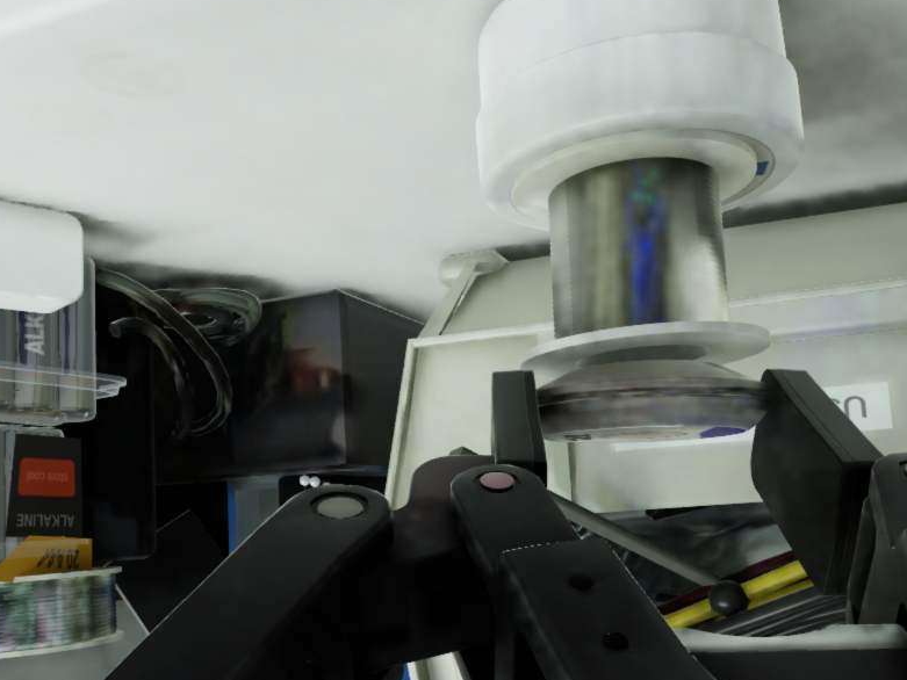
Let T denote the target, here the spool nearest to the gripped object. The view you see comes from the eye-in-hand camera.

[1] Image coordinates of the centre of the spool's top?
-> (641, 359)

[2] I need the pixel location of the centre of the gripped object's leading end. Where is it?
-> (643, 371)

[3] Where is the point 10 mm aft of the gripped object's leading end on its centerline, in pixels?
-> (645, 428)

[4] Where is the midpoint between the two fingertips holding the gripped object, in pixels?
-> (645, 420)

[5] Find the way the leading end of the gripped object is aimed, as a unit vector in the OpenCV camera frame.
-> [-0.03, -1.00, 0.09]

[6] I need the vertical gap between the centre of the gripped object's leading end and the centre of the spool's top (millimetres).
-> 2 mm

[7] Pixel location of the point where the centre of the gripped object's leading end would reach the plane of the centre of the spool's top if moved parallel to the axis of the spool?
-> (642, 362)

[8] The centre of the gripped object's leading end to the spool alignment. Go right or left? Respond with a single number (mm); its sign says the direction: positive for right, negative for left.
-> 0

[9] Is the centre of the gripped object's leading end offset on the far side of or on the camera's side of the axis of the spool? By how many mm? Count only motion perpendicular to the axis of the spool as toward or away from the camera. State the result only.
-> far side, 3 mm

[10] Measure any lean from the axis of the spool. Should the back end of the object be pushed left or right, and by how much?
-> Right, 1.8°

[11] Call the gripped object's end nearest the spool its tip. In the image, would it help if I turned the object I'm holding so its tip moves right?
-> No

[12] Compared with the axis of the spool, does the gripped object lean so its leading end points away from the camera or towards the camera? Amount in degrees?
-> towards, 0.6°
